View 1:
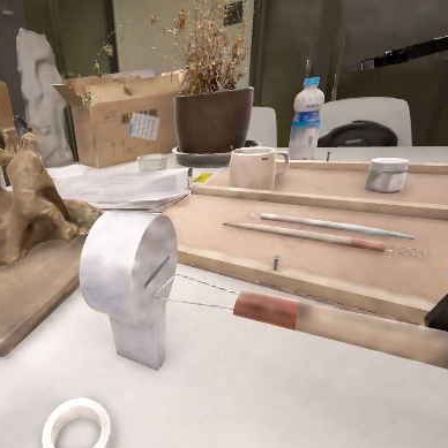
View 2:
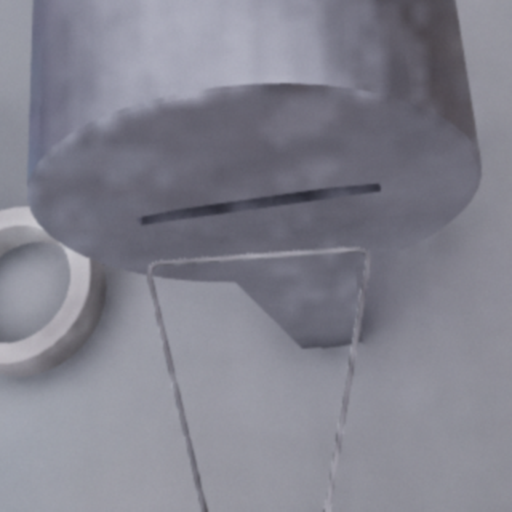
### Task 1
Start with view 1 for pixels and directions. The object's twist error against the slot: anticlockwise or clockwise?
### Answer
The twist error is clockwise.
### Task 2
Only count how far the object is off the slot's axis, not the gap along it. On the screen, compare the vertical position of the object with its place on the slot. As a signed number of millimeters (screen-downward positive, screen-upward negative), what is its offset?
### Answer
+8.9 mm
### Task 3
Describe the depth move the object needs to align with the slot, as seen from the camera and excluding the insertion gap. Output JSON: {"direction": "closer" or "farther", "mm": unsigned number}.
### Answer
{"direction": "closer", "mm": 3.8}
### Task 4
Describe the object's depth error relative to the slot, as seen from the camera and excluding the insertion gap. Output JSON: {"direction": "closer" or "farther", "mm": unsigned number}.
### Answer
{"direction": "farther", "mm": 3.8}
